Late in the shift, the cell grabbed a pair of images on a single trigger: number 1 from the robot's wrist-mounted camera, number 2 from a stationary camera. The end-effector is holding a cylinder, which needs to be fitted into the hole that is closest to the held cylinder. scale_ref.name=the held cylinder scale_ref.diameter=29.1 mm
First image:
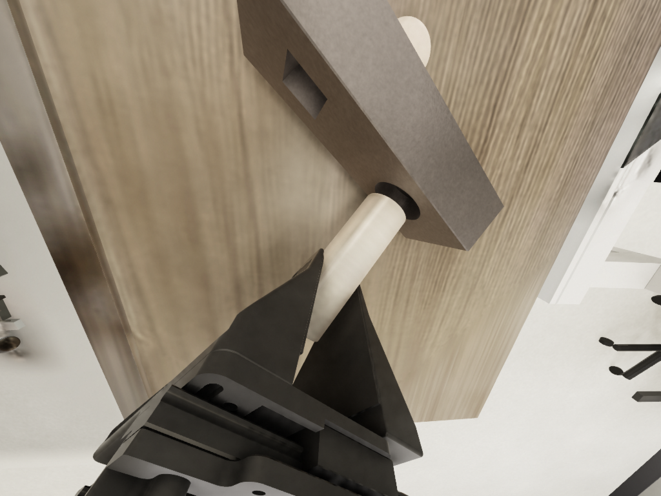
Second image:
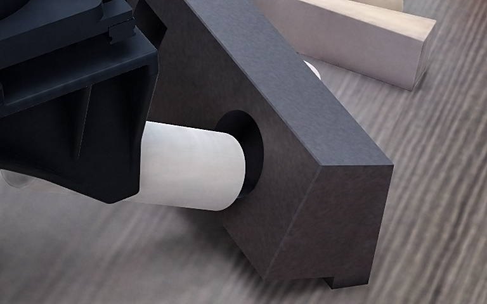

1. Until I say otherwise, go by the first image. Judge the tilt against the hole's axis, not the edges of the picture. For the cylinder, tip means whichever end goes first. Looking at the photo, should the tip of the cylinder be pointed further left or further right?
It should be pointed further right.
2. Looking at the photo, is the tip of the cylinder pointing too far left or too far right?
It's pointing too far left.
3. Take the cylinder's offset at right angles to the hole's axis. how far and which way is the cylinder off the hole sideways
2.1 mm left
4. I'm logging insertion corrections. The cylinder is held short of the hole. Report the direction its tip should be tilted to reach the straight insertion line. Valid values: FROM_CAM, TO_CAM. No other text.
TO_CAM
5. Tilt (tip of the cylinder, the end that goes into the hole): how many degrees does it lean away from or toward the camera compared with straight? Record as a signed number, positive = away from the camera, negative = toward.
7°
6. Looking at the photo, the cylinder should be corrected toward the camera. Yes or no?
Yes
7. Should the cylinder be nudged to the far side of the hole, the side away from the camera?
No
